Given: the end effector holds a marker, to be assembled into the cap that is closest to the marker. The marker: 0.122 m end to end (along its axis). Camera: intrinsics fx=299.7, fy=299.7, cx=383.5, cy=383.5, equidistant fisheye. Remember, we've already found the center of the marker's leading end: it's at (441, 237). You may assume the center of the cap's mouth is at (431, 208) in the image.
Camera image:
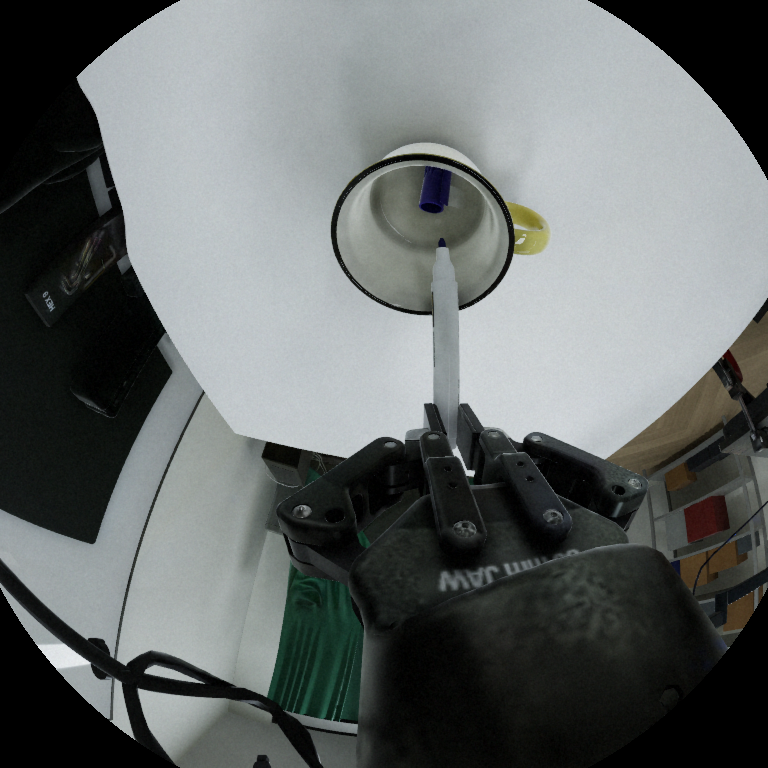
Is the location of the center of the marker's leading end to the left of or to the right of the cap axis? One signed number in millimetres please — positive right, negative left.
8.9

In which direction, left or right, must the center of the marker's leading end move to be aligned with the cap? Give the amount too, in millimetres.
Left, 8.9 mm

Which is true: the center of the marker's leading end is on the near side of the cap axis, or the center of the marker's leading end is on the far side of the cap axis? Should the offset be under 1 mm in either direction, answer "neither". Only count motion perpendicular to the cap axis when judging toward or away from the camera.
Near side

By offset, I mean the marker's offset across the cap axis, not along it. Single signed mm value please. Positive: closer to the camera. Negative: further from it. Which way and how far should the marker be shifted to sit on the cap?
-5.5

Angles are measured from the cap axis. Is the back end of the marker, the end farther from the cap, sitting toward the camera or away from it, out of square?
Toward the camera

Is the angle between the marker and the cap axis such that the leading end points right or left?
Left
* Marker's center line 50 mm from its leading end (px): (445, 320)
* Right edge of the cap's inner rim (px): (441, 209)
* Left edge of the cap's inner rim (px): (420, 206)
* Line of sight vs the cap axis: 62 degrees
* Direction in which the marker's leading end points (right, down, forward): [-0.01, -1.00, -0.06]
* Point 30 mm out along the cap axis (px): (424, 250)
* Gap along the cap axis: 21.9 mm
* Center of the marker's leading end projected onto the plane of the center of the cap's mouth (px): (446, 206)
